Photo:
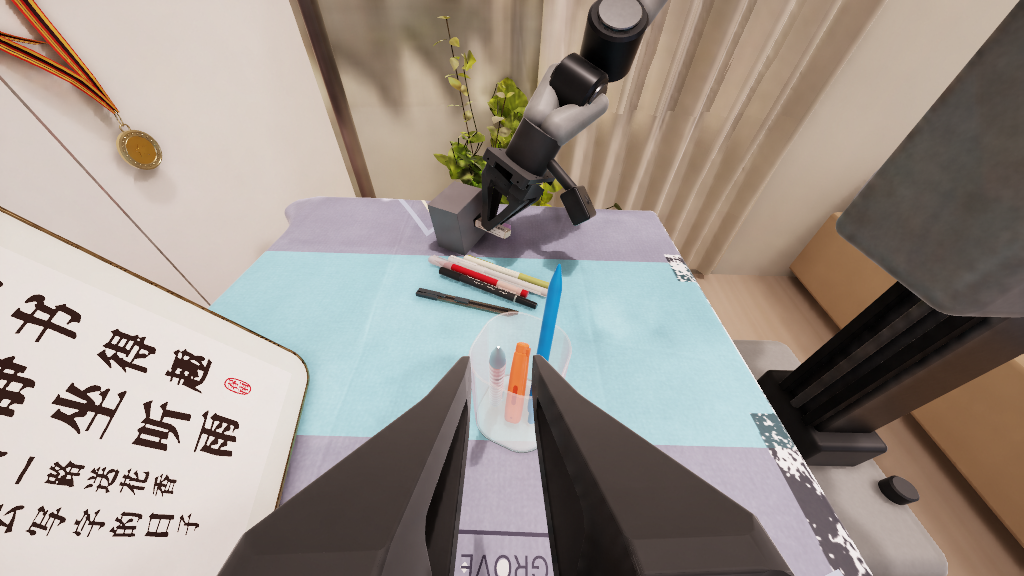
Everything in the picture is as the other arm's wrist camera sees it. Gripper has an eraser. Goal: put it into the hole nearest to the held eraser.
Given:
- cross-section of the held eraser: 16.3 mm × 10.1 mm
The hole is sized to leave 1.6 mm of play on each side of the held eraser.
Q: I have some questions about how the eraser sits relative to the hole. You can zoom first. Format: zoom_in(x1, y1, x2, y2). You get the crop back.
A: zoom_in(440, 180, 540, 280)
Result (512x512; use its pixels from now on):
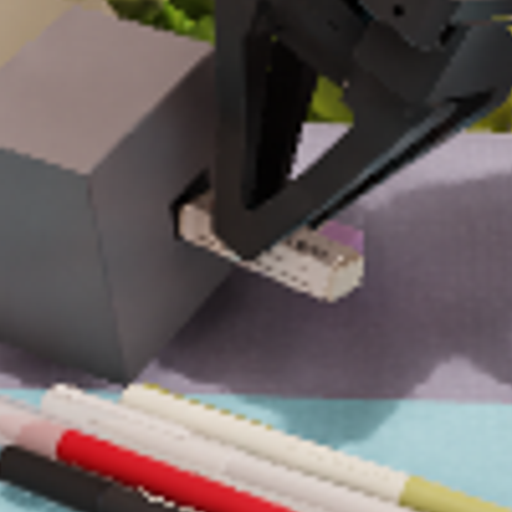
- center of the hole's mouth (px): [191, 204]
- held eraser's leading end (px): [194, 211]
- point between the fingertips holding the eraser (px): [246, 244]
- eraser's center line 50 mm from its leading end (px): [346, 277]
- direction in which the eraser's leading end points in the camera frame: [-0.86, -0.42, 0.29]
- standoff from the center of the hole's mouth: 1.5 mm
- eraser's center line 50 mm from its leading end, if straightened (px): [350, 261]
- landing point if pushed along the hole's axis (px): [190, 209]
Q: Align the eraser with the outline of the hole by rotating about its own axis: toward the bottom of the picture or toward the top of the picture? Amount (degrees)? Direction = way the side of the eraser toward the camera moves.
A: Unclear from this view: probably between 4 deg down and 45 deg down. A closer look or another angle would help.
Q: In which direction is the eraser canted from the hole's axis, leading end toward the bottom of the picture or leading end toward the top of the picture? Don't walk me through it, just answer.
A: up
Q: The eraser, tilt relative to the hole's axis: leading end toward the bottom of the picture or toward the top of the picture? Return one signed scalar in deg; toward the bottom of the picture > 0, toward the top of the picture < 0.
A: -5
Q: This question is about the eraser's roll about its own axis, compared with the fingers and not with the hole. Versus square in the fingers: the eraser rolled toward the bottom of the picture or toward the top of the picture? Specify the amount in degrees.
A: Can't tell exactly from this view: somewhere between 6 deg up and 35 deg down. A closer look or another angle would help.
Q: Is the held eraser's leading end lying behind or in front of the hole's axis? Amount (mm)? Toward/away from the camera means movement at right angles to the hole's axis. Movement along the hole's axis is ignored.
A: Can't tell exactly from this view: somewhere between 2.0 mm in front and 11.0 mm behind. A closer look or another angle would help.
